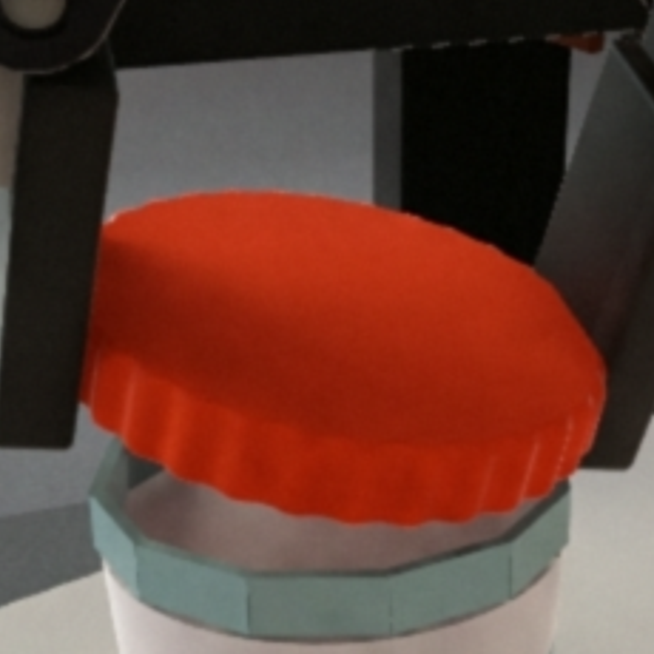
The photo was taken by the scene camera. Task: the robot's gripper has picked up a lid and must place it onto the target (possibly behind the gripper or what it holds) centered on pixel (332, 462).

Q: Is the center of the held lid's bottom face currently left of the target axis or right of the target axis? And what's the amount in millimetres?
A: Left, 0.2 mm
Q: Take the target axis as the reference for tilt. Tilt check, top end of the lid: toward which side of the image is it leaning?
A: Right
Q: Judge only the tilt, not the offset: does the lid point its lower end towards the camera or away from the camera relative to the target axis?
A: Away
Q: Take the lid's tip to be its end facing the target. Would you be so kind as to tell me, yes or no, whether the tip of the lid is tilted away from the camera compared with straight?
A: Yes
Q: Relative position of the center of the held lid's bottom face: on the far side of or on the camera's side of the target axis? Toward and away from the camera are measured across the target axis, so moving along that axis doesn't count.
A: Far side
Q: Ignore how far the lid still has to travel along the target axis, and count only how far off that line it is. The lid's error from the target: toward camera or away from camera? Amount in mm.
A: Away from camera, 3.6 mm.
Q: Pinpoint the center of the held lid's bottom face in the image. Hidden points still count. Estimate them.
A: (326, 374)
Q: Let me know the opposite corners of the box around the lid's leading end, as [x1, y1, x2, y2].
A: [51, 252, 590, 531]
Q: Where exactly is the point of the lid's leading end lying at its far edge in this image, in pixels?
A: (329, 260)
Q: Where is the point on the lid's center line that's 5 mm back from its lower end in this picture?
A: (336, 328)
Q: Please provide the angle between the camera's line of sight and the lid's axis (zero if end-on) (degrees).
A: 62°
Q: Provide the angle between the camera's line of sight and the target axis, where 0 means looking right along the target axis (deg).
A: 65°
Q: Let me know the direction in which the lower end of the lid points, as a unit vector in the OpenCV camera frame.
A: [-0.20, 0.86, 0.48]
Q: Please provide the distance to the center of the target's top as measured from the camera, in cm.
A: 15.5 cm
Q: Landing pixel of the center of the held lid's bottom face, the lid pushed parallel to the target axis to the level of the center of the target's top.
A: (329, 447)
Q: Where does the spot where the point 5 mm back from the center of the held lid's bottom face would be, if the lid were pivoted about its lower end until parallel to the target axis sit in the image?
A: (325, 325)
